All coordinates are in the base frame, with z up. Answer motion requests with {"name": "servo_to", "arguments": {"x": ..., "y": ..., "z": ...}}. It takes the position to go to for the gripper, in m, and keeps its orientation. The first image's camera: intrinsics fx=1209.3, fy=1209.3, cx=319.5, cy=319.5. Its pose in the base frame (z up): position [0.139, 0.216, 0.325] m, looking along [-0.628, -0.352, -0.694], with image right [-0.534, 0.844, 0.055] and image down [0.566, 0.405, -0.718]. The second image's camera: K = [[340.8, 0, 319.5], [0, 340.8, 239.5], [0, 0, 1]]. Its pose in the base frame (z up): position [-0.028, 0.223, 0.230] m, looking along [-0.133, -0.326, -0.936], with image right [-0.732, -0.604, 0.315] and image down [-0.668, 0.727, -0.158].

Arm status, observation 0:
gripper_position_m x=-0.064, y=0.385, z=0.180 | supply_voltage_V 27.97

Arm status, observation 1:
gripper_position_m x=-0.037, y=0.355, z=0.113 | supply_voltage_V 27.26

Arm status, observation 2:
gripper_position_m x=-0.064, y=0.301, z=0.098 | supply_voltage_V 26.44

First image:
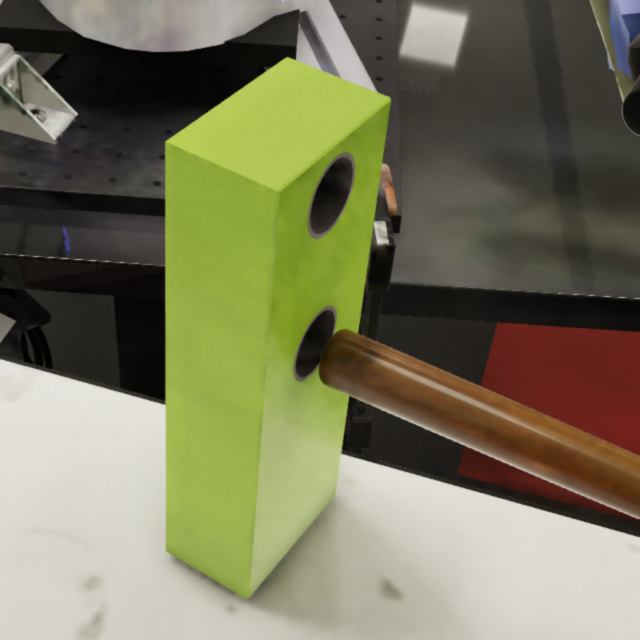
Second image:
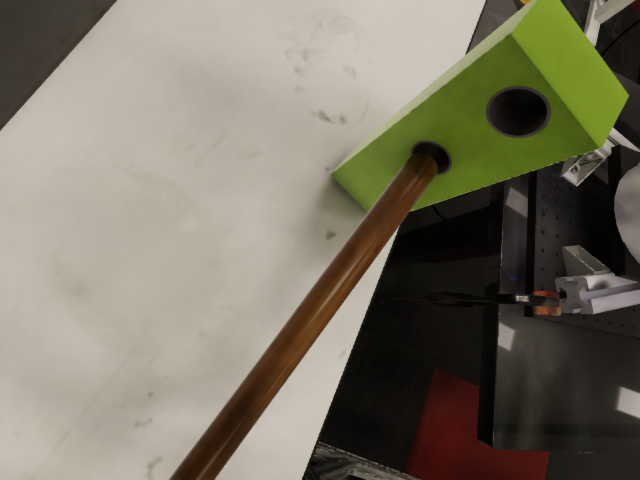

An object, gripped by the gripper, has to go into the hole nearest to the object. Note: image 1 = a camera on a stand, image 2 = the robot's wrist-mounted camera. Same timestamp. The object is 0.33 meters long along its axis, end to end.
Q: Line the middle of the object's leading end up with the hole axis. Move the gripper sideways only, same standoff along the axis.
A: {"name": "servo_to", "arguments": {"x": -0.065, "y": 0.301, "z": 0.098}}
